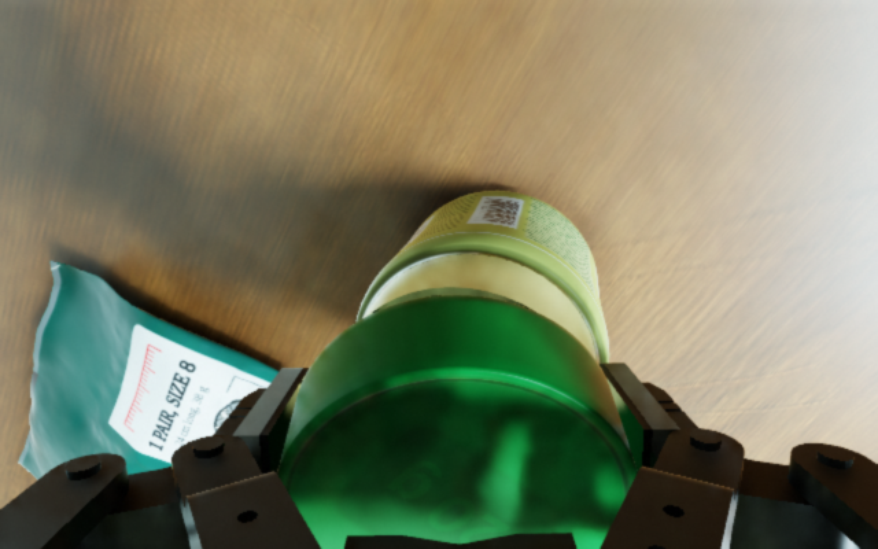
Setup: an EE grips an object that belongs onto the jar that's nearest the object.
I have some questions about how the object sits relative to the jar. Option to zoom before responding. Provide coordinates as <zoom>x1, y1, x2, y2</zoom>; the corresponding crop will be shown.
<zoom>190, 29, 710, 549</zoom>
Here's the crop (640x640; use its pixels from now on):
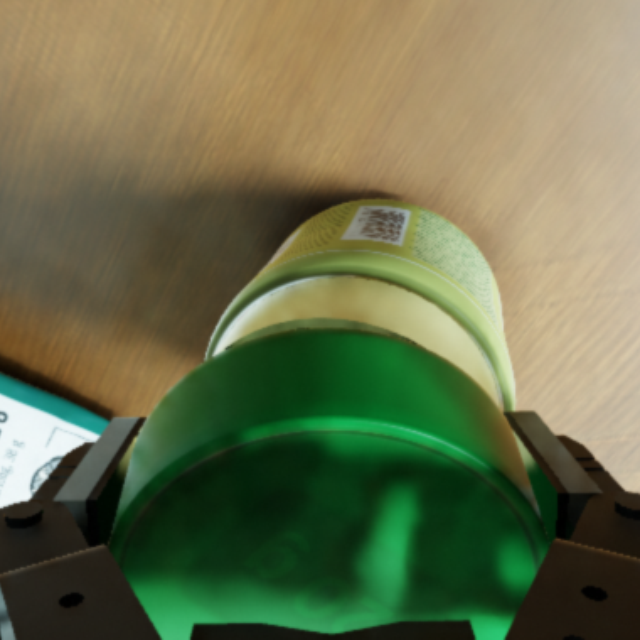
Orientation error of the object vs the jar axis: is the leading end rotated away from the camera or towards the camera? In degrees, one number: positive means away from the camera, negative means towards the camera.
-2
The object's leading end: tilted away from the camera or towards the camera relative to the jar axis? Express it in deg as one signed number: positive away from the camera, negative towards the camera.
-2
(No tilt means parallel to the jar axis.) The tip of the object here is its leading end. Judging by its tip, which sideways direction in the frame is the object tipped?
Left
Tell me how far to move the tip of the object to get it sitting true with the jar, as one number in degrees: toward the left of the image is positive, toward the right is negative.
-12°
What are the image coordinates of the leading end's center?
(325, 499)
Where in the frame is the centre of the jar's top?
(333, 469)
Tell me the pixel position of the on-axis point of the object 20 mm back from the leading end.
(328, 589)
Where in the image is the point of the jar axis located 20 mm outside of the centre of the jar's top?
(313, 540)
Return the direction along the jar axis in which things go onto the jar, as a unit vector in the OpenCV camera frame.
[0.20, -0.37, 0.91]
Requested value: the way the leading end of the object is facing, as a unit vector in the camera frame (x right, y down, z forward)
[0.00, -0.45, 0.89]
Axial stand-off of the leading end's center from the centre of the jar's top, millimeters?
9.3 mm
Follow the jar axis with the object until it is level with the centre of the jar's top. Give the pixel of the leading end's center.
(334, 468)
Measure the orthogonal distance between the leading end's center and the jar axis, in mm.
0.3 mm
